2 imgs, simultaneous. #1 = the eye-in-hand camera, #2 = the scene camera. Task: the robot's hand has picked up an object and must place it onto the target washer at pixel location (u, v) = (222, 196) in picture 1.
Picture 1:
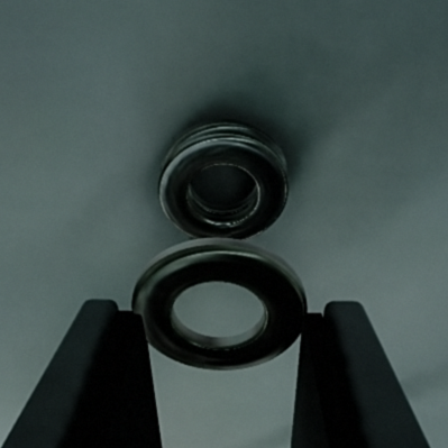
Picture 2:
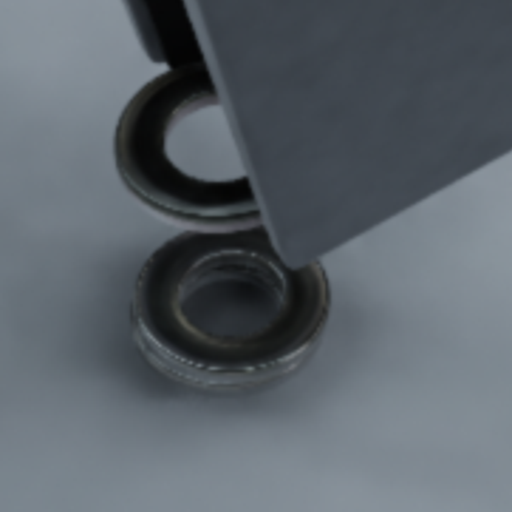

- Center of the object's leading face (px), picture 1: (218, 305)
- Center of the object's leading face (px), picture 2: (222, 149)
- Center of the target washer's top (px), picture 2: (232, 293)
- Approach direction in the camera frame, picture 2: [-0.11, 0.63, 0.77]
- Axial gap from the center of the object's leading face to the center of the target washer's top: 22 mm
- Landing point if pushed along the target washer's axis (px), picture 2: (228, 299)
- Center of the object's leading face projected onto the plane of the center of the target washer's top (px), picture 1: (219, 192)
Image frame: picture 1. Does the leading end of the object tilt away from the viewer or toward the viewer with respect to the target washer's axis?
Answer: Away
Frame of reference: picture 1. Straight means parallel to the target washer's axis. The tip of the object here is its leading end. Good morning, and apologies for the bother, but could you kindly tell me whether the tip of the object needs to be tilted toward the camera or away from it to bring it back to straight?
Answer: Toward
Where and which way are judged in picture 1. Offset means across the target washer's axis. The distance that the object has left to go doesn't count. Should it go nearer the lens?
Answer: No
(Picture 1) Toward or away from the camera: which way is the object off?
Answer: Toward the camera
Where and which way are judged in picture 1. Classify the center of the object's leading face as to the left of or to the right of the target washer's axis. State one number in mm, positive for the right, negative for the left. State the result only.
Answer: -1
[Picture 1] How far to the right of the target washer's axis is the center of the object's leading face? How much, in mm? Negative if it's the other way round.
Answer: -1
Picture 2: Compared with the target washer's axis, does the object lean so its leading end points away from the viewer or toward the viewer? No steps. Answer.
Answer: Away
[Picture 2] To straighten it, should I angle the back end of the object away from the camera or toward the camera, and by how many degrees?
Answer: Away from the camera, 3 degrees
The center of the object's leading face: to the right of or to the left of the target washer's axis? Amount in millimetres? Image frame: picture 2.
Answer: 0 mm
